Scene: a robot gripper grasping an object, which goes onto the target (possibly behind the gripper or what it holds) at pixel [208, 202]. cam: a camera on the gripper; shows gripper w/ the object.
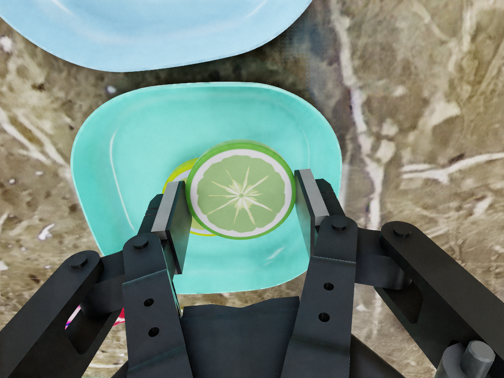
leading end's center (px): (241, 187)
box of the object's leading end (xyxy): [188, 138, 292, 229]
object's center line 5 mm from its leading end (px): (241, 192)
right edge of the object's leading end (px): (292, 188)
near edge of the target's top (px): (207, 162)
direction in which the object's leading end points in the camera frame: [-0.05, -0.49, 0.87]
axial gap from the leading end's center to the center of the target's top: 20.8 mm
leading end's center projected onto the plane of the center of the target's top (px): (239, 164)
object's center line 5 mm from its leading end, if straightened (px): (241, 193)
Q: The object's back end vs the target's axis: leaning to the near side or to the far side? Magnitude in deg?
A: 5 degrees to the near side
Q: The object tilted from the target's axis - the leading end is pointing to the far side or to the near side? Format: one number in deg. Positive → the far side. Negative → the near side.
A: 5
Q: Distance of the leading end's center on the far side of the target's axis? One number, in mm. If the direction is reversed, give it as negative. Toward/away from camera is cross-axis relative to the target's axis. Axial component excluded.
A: -25.0
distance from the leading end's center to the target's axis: 30.0 mm
